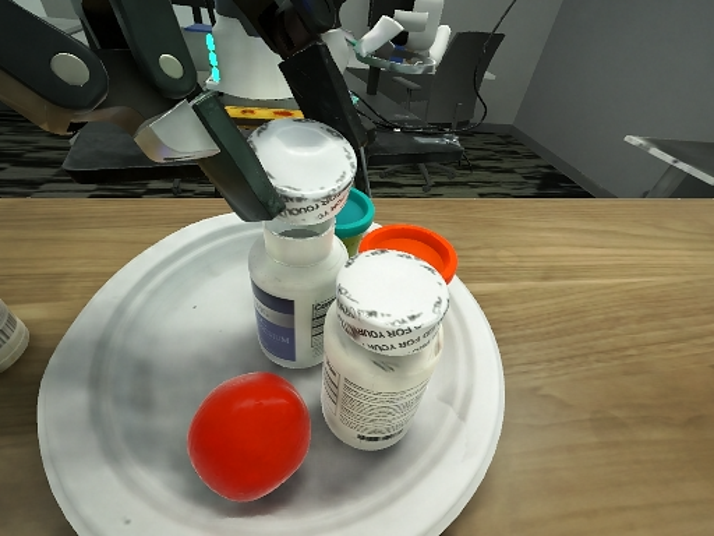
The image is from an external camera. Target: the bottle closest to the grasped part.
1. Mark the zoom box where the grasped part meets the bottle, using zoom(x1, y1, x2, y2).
zoom(240, 120, 410, 290)
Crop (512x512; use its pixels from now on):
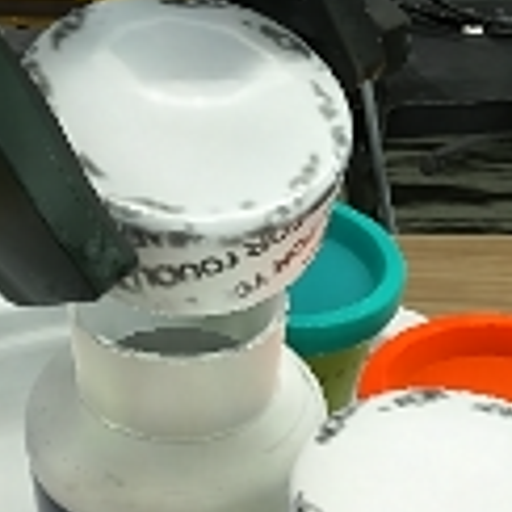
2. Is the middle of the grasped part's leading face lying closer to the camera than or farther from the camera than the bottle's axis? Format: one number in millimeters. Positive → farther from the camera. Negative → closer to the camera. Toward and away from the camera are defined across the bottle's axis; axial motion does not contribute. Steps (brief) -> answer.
Lower end at (178, 203), bottle at (178, 294)
Gap along the axis ≈ 14.2 mm
Pushed straight on, it lands at (179, 294)
Its miss has a component of 0.5 px closer to the camera
Scale that way ≈ 4.02 px/mm
Offset = 0.5 / 4.02 = 0.1 mm
=> -0.1
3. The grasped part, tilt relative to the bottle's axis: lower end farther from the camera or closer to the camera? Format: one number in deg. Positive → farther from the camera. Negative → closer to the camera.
20
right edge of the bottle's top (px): (289, 296)
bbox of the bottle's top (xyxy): [64, 237, 287, 362]
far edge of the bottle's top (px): (177, 236)
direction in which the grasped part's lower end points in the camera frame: [-0.21, 0.46, 0.86]
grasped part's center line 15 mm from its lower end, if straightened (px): (177, 90)
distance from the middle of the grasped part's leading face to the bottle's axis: 0.2 mm
